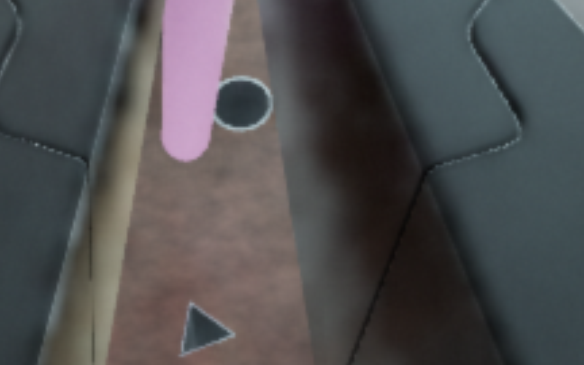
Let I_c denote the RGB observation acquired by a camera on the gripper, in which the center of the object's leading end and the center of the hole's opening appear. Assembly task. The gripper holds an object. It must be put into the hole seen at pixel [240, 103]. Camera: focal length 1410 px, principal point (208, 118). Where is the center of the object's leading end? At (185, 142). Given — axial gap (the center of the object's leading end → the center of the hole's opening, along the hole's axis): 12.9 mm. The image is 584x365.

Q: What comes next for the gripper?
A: Swing the object's rear end 6° left and 2° to the far side, pivoting on its leading end. Move the object 7.0 mm right and 12.7 mm to the far side. Then guide it straight in.

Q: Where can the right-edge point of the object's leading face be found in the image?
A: (209, 141)

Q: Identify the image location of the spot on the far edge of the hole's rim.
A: (238, 79)

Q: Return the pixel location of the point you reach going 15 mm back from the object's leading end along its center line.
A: (191, 72)

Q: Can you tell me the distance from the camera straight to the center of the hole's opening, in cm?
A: 17.7 cm

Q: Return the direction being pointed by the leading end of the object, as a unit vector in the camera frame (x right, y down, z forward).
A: [-0.06, 0.49, 0.87]

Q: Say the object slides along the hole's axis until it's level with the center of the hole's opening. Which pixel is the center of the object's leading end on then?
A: (191, 196)
